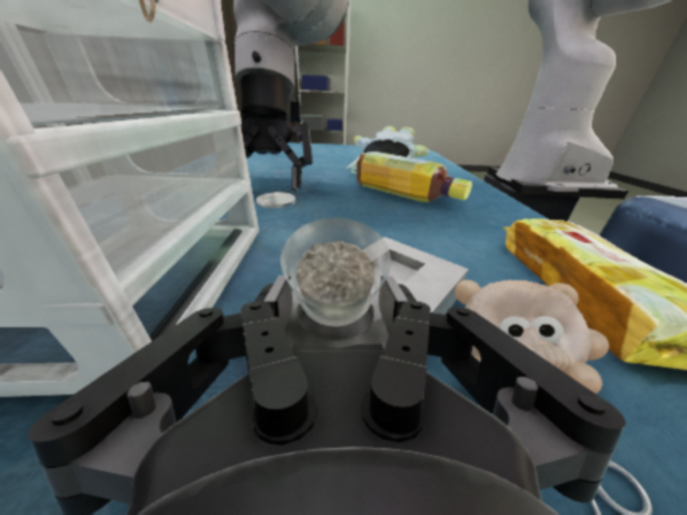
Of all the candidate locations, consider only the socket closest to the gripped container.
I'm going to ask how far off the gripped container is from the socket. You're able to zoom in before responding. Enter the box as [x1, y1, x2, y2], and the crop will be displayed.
[260, 220, 430, 390]
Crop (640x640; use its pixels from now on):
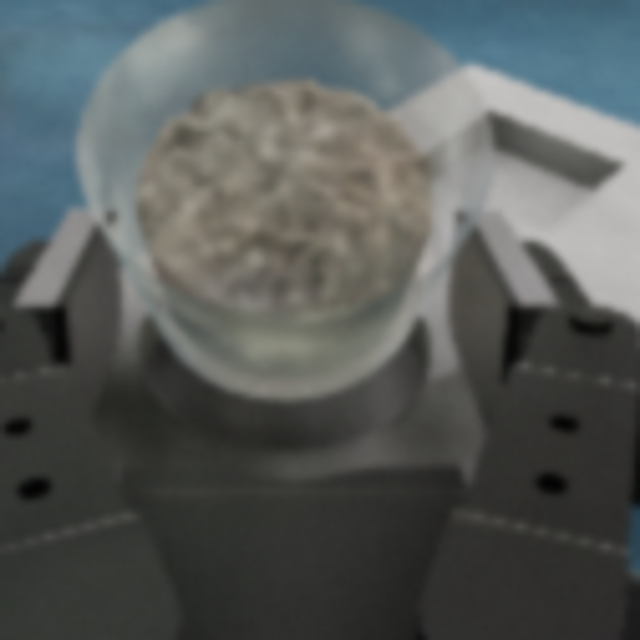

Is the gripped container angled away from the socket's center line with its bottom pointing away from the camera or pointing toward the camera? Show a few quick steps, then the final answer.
If it were straight, the gripped container would be seen about 50° from end-on
It's seen about 31° from end-on
Its back end leans 50 - 31 = 19° toward the camera, so its bottom points away from the camera
Answer: Away

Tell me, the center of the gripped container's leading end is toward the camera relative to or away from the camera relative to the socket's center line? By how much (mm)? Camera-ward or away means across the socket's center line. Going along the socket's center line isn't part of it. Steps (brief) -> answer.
Bottom at (285, 277), socket at (284, 336)
Gap along the axis ≈ 8.3 mm
Pushed straight in, it lands at (284, 312)
Its miss has a component of 23.6 px away from the camera
Scale that way ≈ 3.83 px/mm
Offset = 23.6 / 3.83 = 6.2 mm
Answer: Away, 6.2 mm

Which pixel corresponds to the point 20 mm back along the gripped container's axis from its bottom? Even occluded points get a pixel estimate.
(286, 212)

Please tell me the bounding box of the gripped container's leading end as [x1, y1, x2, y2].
[149, 171, 420, 402]

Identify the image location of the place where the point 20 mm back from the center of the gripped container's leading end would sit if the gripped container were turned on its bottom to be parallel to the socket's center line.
(287, 183)
